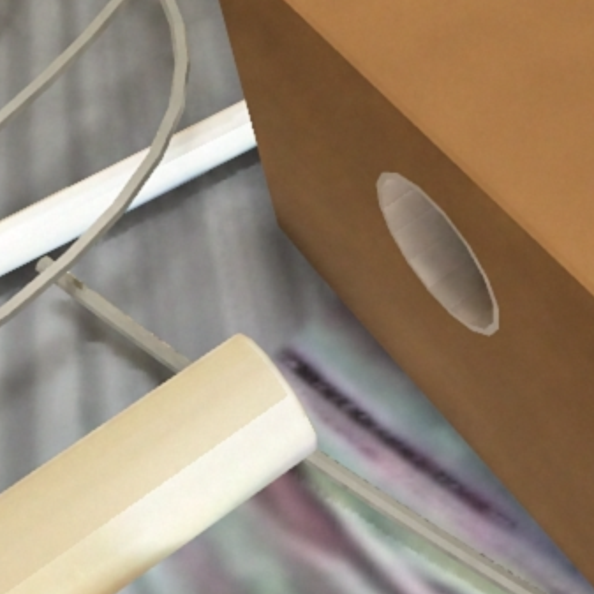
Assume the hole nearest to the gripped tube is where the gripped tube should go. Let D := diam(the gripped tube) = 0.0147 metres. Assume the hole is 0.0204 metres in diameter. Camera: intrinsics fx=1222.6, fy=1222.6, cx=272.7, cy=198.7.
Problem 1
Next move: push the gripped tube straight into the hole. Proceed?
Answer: Not yet. Move the gripped tube 2.5 mm up in the image and 6.0 mm away from the camera. Then guide it straight in.
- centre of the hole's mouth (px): (435, 254)
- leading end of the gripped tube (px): (280, 389)
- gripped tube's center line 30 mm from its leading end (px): (38, 557)
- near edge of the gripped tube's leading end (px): (290, 383)
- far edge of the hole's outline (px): (414, 269)
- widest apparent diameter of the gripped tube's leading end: 140 px
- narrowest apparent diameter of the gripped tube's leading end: 21 px
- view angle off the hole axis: 72.1 deg
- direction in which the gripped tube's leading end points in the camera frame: [0.82, -0.53, 0.23]
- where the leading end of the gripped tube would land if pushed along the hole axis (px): (462, 262)
